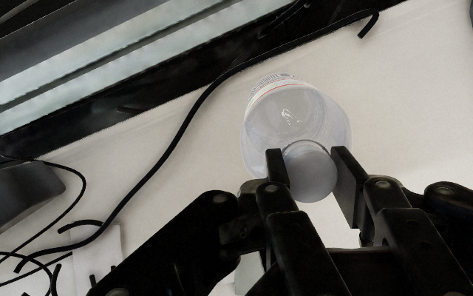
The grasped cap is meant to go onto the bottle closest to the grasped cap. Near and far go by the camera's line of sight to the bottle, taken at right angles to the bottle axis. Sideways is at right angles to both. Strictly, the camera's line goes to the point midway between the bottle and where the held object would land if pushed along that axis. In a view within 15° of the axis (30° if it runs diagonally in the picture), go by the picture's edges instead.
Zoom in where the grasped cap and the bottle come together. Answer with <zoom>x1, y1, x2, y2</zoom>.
<zoom>260, 110, 360, 210</zoom>
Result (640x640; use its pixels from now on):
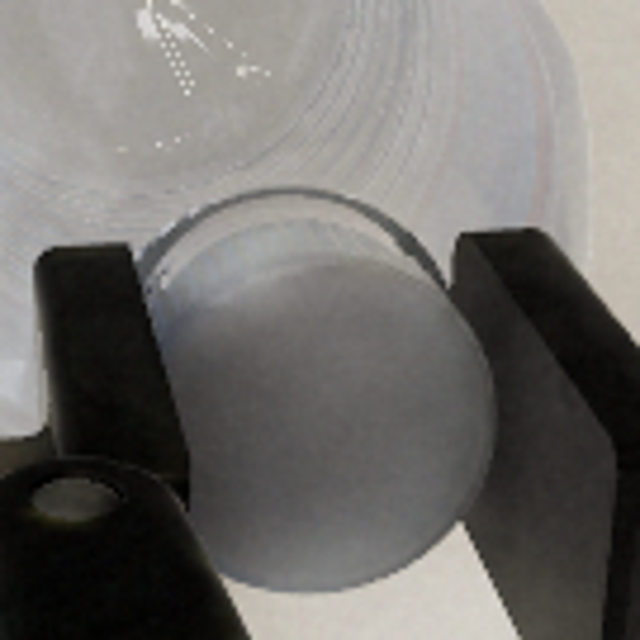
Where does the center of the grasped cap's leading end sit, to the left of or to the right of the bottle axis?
left
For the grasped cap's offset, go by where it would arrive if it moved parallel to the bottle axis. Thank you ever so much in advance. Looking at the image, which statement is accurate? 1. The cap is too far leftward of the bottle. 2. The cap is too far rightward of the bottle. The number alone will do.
1
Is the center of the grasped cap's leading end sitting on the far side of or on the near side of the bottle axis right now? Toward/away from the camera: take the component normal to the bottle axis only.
far side
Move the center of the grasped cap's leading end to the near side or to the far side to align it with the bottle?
near side
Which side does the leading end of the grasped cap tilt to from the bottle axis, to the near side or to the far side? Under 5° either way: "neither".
neither
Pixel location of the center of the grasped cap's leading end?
[277, 356]
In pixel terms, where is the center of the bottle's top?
[272, 317]
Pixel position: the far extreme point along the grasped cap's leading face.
[339, 510]
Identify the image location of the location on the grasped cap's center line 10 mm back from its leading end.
[300, 401]
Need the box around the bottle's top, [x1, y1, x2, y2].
[121, 170, 425, 458]
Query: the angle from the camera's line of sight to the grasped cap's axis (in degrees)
21.2
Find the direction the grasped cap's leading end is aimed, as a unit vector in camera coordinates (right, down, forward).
[0.01, -0.28, 0.96]
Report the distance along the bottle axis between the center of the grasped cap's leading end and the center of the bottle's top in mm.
4 mm
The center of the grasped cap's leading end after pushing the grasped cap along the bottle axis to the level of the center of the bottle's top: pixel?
[271, 342]
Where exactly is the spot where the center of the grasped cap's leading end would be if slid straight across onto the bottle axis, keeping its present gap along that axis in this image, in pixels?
[278, 331]
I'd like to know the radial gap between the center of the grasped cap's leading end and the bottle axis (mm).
2
